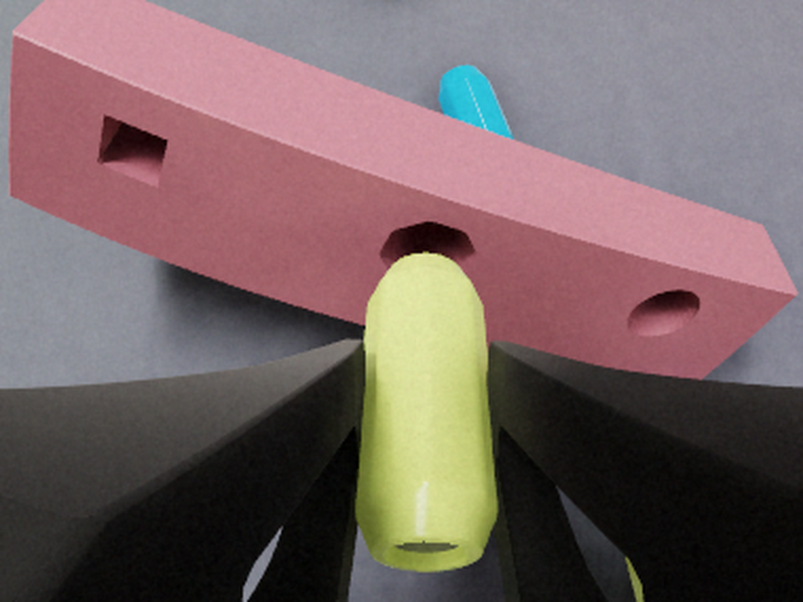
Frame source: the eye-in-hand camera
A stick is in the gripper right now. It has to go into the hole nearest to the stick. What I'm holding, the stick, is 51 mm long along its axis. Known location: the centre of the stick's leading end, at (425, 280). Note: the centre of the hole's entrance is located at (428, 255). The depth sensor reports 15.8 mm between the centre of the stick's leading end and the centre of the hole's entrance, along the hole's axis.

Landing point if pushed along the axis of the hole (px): (425, 217)
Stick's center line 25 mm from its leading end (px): (425, 394)
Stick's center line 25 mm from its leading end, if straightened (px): (425, 403)
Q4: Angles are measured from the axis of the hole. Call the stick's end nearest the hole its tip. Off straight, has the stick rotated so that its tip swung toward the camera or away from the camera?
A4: Away from the camera
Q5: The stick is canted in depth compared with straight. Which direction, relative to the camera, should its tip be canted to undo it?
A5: Toward the camera
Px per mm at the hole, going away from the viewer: 3.2
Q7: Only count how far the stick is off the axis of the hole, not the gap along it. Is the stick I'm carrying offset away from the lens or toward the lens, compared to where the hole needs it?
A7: It's offset toward the lens.
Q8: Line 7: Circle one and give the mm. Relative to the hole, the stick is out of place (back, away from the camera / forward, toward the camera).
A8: Forward, toward the camera, 11.0 mm
